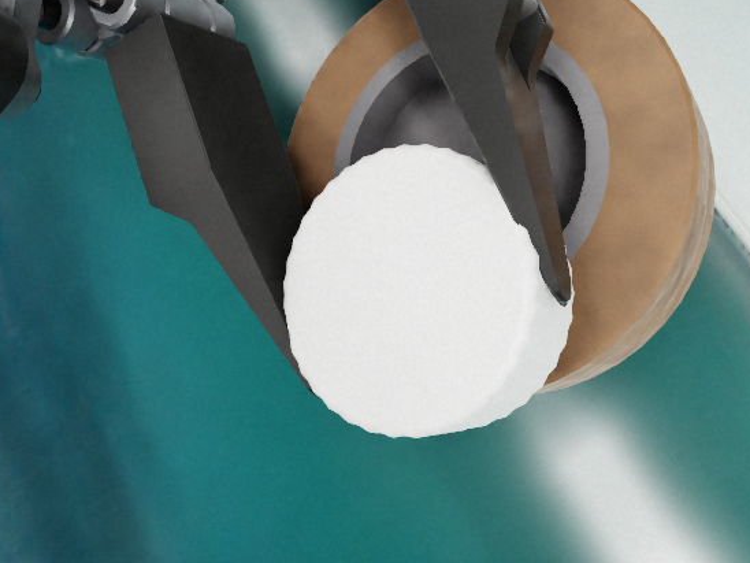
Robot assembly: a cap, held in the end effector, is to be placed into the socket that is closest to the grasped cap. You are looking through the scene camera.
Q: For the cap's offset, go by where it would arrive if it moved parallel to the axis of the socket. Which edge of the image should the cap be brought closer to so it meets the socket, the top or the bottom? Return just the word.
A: top
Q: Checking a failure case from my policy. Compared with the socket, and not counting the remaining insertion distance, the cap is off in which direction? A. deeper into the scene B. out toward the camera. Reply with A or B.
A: B
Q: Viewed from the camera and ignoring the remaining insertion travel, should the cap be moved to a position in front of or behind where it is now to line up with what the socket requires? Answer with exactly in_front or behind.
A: behind
